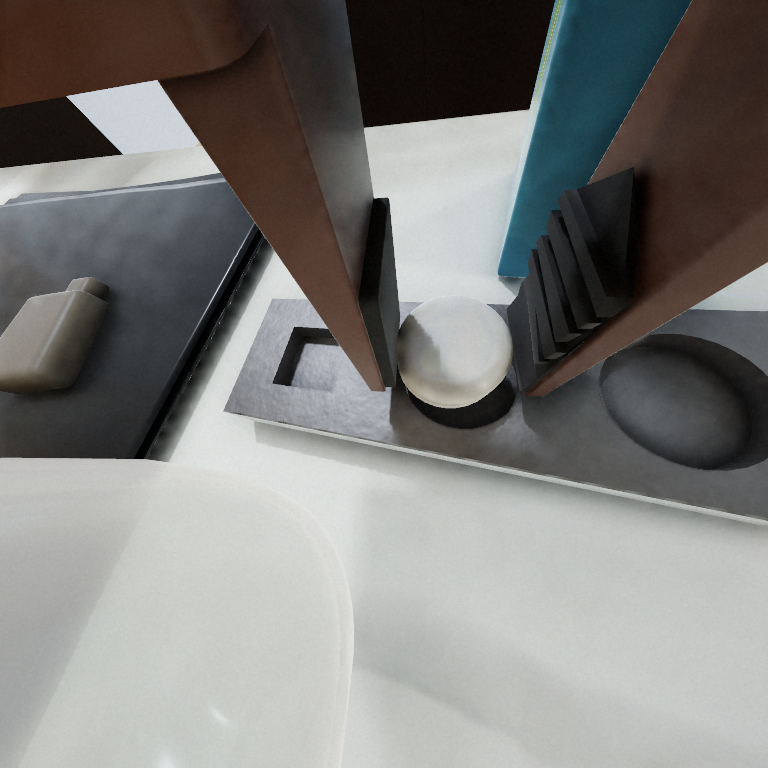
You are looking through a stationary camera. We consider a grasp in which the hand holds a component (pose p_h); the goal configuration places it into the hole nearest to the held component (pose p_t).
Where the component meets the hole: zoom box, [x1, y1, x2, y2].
[330, 300, 620, 590]
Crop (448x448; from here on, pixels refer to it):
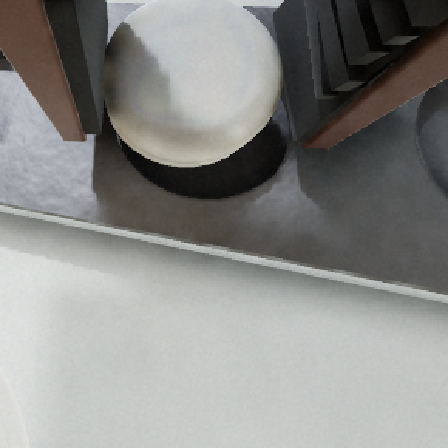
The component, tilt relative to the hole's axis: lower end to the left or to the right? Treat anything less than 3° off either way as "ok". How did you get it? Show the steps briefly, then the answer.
Lower end at (181, 90)
10 mm back along its center line: (188, 72)
If it were straight, that would be at (182, 65)
The difference has a component of 6.4 px to the right
At about 5.74 px/mm, that's 6.4 / 5.74 = 1.1 mm
Its upper end leans asin(1.1 / 10) = 6° that way, so its lower end points to the left
=> Left
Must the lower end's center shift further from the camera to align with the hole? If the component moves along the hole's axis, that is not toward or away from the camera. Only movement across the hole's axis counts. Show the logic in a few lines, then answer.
Lower end at (181, 90), hole at (201, 111)
Gap along the axis ≈ 3.9 mm
Pushed straight in, it lands at (181, 99)
Its miss has a component of 10.9 px further from the camera
Scale that way ≈ 4.3 px/mm
Offset = 10.9 / 4.3 = 2.5 mm
=> No
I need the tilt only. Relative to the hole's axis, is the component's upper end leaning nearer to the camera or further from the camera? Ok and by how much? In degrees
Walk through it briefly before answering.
Lower end at (181, 90)
10 mm back along its center line: (188, 72)
If it were straight, that would be at (182, 65)
The difference has a component of 6.1 px nearer to the camera
At about 4.89 px/mm, that's 6.1 / 4.89 = 1.2 mm
Its upper end leans asin(1.2 / 10) = 7° that way, so its lower end points further from the camera
=> 7° nearer
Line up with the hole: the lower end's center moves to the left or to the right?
Right
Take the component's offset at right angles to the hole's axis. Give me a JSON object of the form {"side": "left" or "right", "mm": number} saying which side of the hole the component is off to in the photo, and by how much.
{"side": "left", "mm": 4.3}
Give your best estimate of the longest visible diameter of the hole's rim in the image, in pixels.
185
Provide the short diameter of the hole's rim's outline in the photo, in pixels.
162
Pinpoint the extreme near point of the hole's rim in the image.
(194, 198)
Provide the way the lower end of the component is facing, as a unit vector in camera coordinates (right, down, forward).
[0.14, 0.23, 0.96]
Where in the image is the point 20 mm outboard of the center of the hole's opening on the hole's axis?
(209, 61)
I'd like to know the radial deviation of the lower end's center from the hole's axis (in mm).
5.0
